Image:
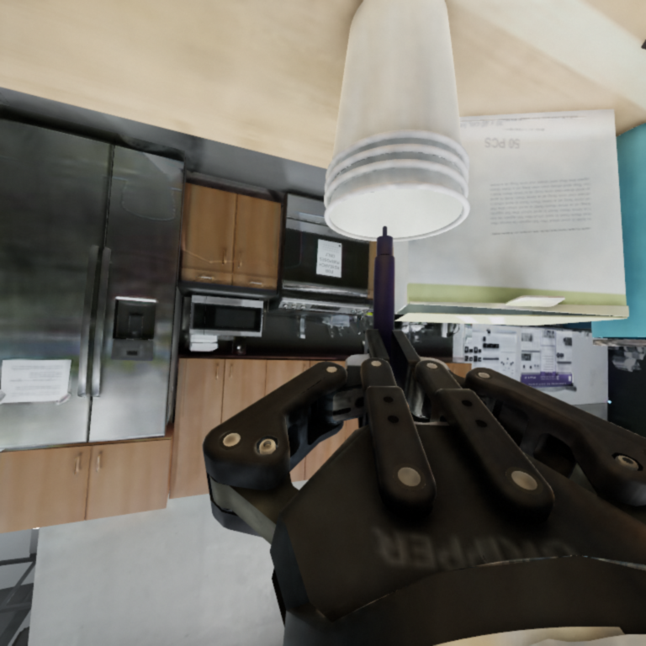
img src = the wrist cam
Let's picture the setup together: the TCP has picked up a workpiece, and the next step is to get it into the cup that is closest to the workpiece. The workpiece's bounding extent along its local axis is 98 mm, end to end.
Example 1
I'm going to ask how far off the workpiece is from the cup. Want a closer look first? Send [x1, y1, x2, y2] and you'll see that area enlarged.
[270, 80, 570, 380]
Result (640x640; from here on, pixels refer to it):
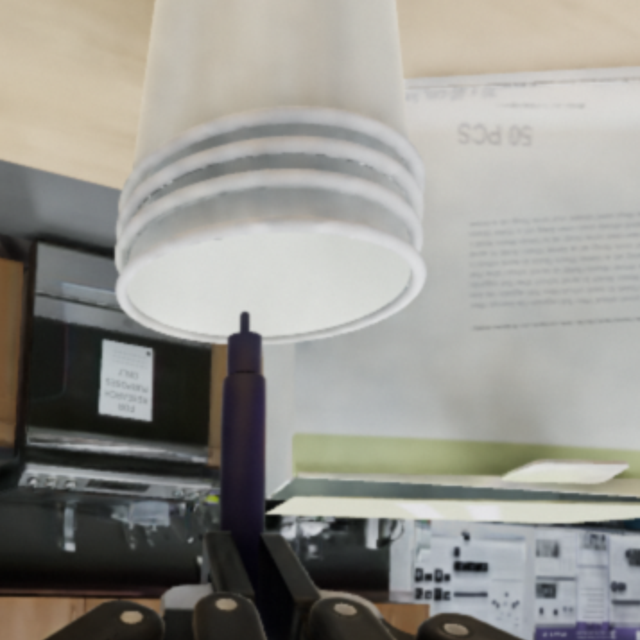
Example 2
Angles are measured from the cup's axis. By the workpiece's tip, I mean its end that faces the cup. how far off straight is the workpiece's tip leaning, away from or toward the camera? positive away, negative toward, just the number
+3°
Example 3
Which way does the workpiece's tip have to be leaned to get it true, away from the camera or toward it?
Toward
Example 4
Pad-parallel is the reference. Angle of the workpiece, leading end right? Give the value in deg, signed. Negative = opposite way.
0
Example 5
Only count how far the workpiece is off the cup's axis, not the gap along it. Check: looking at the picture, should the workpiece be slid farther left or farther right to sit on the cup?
Farther right
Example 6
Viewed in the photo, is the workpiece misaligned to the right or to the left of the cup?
Left
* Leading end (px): [245, 311]
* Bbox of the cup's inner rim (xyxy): [126, 230, 411, 342]
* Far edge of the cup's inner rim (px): [259, 343]
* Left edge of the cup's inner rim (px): [127, 305]
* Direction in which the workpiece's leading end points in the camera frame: [0.03, -0.99, 0.10]
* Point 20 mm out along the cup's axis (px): [260, 372]
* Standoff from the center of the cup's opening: 3 mm
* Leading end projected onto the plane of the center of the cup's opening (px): [245, 299]
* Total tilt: 3 degrees
